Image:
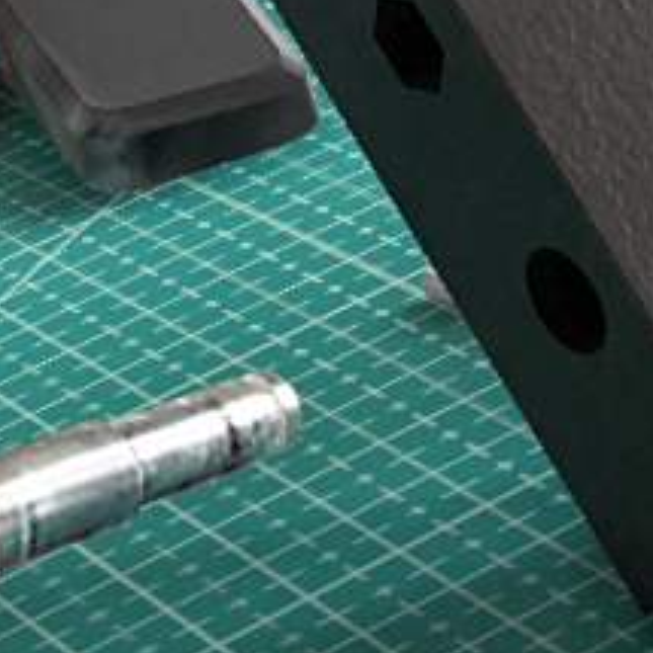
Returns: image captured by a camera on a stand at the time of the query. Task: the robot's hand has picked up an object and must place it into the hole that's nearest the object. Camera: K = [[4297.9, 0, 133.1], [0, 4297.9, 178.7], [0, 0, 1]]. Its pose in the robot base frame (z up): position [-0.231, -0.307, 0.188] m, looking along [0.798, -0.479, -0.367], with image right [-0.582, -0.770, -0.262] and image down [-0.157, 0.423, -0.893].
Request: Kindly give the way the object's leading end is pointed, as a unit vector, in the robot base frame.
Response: [0.03, -0.98, -0.18]

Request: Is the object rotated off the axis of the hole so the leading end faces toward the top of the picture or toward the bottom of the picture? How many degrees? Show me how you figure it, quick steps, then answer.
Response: Leading end at (280, 407)
20 mm back along its center line: (83, 480)
If it were straight, that would be at (82, 519)
The difference has a component of 33.0 px toward the top of the picture
At about 12.83 px/mm, that's 33.0 / 12.83 = 2.6 mm
Its rear end leans asin(2.6 / 20) = 7° that way, so its leading end points toward the bottom of the picture
So: 7° down

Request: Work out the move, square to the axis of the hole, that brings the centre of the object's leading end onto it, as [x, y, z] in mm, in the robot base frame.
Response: [2.1, -0.1, -5.8]

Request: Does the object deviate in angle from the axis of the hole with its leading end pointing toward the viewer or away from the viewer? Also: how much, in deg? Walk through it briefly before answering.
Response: If it were straight, the object would be seen about 63° from end-on
It's seen about 55° from end-on
Its rear end leans 63 - 55 = 8° toward the viewer, so its leading end points away from the viewer
So: 8° away

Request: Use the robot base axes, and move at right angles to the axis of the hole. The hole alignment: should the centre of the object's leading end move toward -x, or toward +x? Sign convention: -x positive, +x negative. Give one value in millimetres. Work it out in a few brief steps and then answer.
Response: Move toward the bottom of the picture ≈ 4.0 mm, along [-0.48, 0.02, -0.88]
Move away from the viewer ≈ 4.7 mm, along [0.88, -0.03, -0.48]
x: 4.0 × -0.48 + 4.7 × 0.88 = 2.2 mm
So: -2.2

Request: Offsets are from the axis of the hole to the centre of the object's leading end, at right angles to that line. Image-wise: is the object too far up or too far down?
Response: Too far up

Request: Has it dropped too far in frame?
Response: No

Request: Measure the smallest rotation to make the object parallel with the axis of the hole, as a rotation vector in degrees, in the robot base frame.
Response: [-11, 0, -4]

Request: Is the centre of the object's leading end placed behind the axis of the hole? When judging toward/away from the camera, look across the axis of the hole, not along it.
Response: No

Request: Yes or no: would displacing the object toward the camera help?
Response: No

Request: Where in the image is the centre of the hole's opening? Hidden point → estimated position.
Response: (565, 301)

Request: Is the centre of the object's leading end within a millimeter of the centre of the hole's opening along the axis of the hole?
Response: No

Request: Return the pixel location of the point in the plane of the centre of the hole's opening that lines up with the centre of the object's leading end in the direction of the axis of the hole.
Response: (566, 245)
